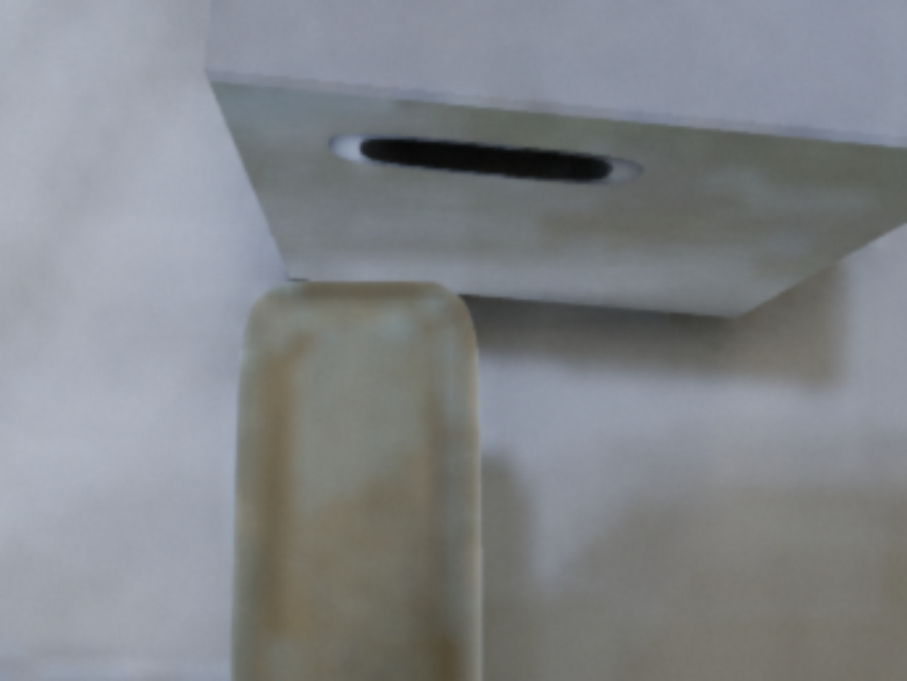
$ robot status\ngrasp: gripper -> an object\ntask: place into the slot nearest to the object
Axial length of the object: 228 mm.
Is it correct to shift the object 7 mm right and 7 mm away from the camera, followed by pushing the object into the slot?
Not yet. Tilt the object's rear end 5° left, pivoting on its leading end. Then make that move, and push it straight in.
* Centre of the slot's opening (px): (485, 160)
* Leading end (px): (360, 282)
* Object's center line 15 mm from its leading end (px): (357, 529)
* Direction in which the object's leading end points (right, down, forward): [0.00, -0.98, 0.17]
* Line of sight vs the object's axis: 82°
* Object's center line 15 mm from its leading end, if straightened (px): (337, 528)
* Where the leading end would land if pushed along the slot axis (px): (376, 124)
